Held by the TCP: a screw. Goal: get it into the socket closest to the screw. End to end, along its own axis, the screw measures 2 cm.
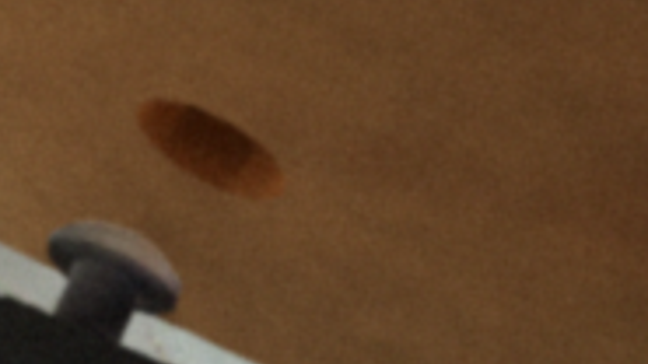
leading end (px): [121, 246]
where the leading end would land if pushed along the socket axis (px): [212, 130]
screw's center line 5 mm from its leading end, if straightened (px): [82, 297]

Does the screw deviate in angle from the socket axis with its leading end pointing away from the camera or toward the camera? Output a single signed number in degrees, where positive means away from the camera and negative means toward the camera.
8

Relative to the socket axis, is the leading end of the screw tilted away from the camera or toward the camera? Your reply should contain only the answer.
away

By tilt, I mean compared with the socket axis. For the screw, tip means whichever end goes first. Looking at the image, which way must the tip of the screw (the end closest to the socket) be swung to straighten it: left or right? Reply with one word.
right

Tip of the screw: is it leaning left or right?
Left.

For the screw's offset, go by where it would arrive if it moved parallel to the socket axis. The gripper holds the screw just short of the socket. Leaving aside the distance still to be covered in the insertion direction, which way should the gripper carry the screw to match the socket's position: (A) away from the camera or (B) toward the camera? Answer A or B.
A
